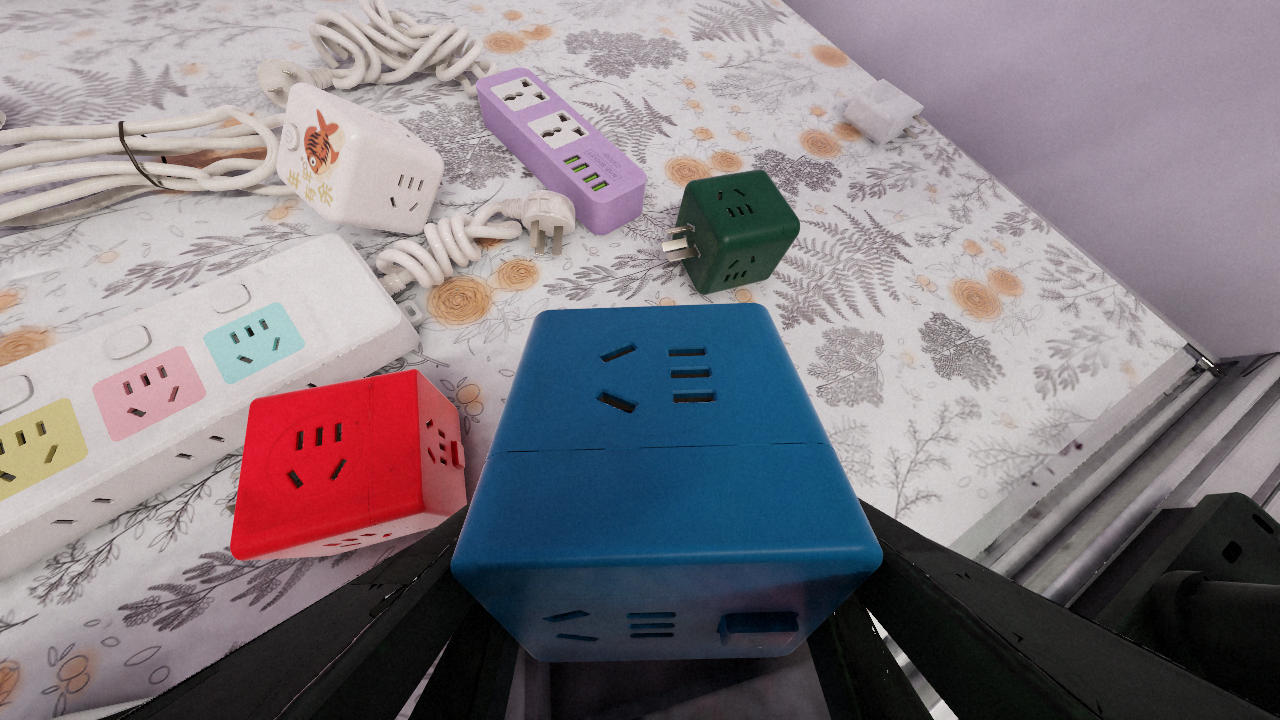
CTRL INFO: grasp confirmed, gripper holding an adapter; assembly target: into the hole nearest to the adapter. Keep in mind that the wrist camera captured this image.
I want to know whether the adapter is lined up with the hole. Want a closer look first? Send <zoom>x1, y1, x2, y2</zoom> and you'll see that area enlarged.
<zoom>430, 130, 1020, 720</zoom>
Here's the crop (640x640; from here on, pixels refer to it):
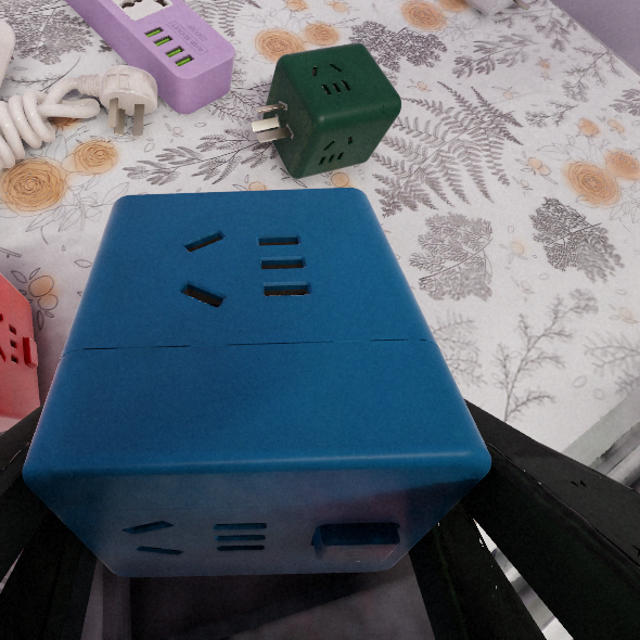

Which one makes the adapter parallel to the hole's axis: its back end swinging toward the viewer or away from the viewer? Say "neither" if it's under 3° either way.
Away

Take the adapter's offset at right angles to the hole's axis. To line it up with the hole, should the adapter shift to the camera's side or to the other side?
the camera's side

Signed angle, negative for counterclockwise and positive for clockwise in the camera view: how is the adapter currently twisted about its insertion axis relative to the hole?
13°
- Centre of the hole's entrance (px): [234, 462]
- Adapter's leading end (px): [246, 438]
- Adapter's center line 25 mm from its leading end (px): [245, 389]
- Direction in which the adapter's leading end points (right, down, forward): [0.03, 0.75, 0.66]
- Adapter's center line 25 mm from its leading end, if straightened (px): [244, 374]
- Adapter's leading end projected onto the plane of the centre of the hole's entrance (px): [246, 458]
